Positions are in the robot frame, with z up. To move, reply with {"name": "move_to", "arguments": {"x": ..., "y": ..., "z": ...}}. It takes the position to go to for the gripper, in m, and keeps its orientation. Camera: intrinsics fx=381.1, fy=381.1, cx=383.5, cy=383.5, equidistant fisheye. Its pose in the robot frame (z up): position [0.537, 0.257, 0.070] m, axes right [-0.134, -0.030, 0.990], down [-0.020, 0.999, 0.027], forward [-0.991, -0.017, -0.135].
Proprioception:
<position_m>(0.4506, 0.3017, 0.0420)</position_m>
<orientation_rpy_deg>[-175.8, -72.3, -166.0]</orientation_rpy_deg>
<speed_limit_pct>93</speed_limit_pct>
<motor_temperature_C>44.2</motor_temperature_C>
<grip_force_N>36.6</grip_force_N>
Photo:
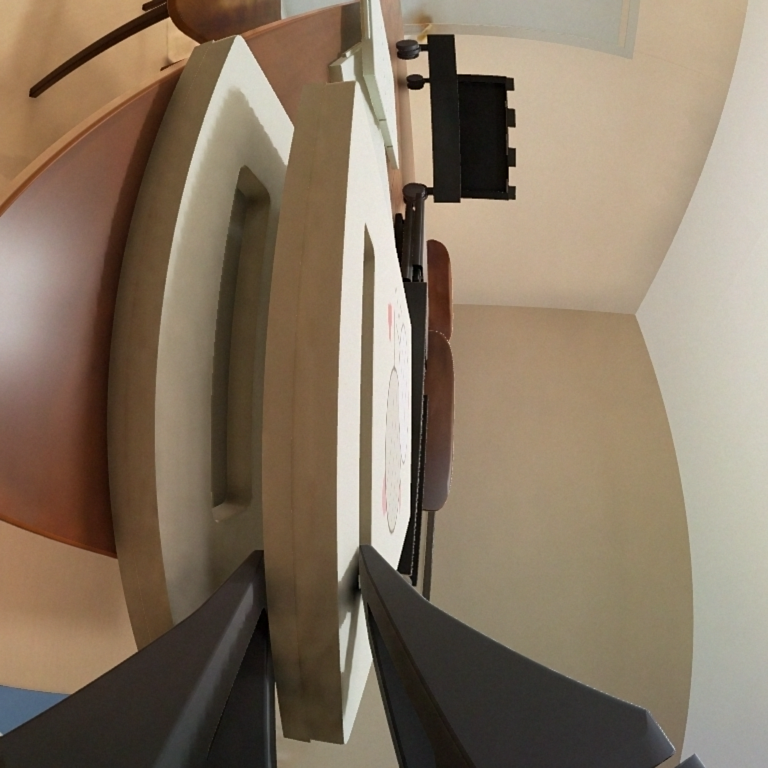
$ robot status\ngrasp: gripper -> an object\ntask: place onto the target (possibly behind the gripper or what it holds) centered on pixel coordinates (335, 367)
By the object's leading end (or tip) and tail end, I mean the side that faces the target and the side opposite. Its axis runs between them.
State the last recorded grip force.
36.6 N
